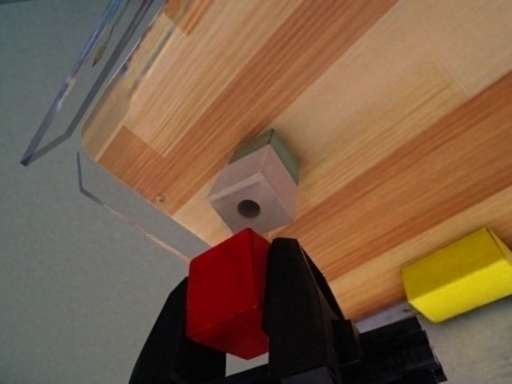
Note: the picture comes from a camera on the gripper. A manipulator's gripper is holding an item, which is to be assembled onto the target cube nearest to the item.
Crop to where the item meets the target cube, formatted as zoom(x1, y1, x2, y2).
zoom(120, 70, 410, 360)
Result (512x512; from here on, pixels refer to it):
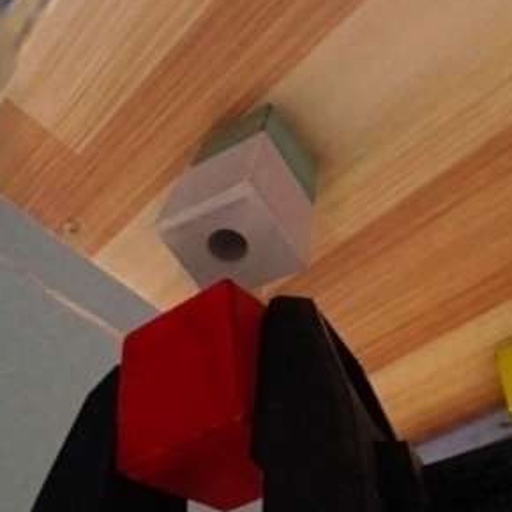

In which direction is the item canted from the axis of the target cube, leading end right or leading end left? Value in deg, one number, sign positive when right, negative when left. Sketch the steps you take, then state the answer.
Leading end at [220, 336]
20 mm back along its center line: [227, 424]
If it were straight, that would be at [200, 413]
The difference has a component of 29.4 px right
At about 5.33 px/mm, that's 29.4 / 5.33 = 5.5 mm
Its rear end leans asin(5.5 / 20) = 16° that way, so its leading end points left
=> -16

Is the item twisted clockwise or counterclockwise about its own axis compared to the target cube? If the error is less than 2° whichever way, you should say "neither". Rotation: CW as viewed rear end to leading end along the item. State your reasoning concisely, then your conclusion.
Across its leading end, its midline runs from [170, 362] to [275, 306]
Matched to the target cube, that would run from [167, 360] to [278, 309]
So it's rolled about 5° counterclockwise
=> counterclockwise

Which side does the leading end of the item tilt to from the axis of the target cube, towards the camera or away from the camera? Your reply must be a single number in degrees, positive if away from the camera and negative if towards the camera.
-7

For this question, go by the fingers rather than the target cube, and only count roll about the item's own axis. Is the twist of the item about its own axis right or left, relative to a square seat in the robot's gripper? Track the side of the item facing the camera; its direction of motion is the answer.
left

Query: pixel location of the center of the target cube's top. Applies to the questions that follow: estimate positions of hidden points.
[229, 249]

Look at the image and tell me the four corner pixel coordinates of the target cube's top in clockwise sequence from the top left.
[148, 228], [248, 180], [310, 269], [212, 307]

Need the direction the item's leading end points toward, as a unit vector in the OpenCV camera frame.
[-0.09, -0.69, 0.72]

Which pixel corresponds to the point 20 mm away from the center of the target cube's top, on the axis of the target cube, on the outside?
[213, 302]

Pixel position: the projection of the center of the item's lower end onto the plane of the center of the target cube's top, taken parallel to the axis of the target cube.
[242, 253]
